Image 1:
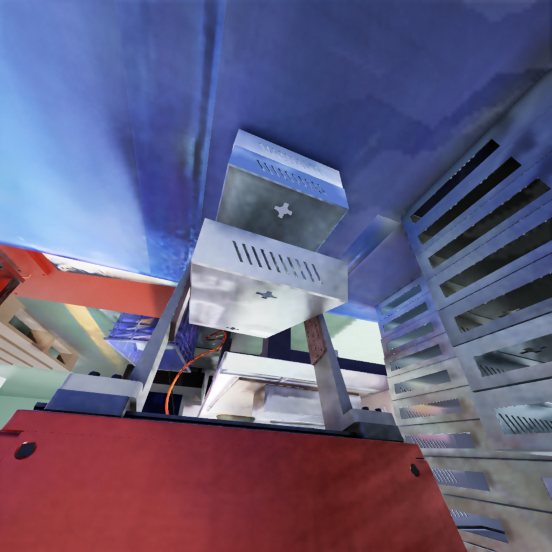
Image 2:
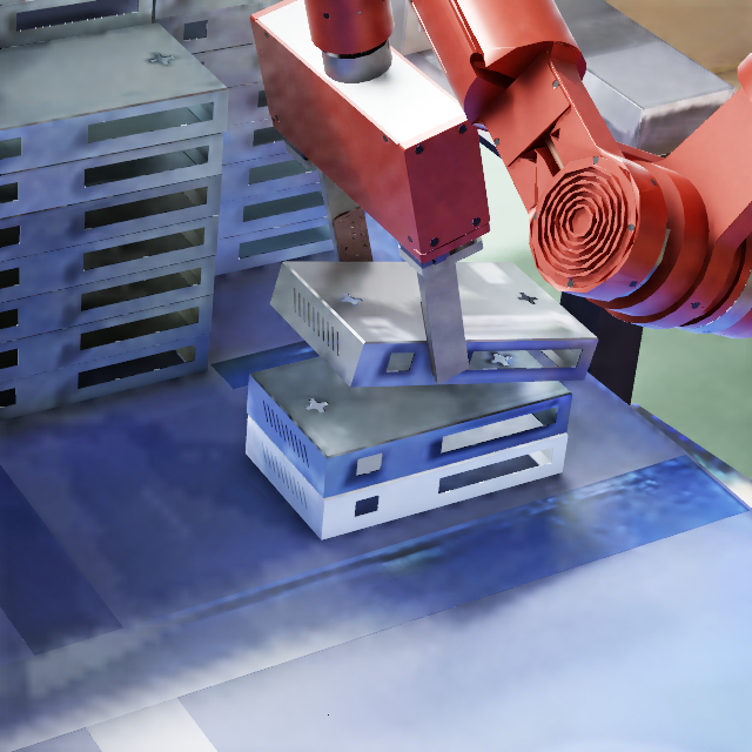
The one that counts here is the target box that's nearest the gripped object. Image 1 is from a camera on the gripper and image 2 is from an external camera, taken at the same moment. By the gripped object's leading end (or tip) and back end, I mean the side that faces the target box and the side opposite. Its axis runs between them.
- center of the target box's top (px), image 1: [257, 259]
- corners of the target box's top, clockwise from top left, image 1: [227, 162], [349, 209], [273, 308], [199, 291]
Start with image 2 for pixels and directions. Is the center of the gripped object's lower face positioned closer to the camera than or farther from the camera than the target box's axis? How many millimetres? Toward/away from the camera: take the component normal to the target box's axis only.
farther, 1.5 mm
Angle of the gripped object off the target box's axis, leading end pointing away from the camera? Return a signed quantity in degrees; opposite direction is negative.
-7
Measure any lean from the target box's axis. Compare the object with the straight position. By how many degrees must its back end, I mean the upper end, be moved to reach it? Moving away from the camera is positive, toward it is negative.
-7°
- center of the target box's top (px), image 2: [411, 382]
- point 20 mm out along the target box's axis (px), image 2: [414, 353]
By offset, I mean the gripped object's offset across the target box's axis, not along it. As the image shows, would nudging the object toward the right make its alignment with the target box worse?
Yes
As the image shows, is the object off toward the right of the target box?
Yes
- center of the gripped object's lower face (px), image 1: [249, 286]
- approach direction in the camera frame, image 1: [0.05, -0.79, 0.61]
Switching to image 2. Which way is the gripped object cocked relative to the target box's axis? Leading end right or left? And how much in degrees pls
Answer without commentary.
left, 11 degrees
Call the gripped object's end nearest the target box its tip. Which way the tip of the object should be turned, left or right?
It should be turned to the right.
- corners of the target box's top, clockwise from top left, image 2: [248, 372], [488, 314], [573, 392], [326, 458]
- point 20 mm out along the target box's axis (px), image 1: [255, 276]
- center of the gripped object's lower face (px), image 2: [428, 342]
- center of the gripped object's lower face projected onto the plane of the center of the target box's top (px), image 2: [424, 382]
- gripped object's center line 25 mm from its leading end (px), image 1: [244, 312]
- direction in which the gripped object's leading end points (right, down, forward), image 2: [-0.27, 0.86, 0.43]
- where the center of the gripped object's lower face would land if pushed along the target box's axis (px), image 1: [253, 263]
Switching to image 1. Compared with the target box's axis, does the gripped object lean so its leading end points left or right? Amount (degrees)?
right, 3 degrees
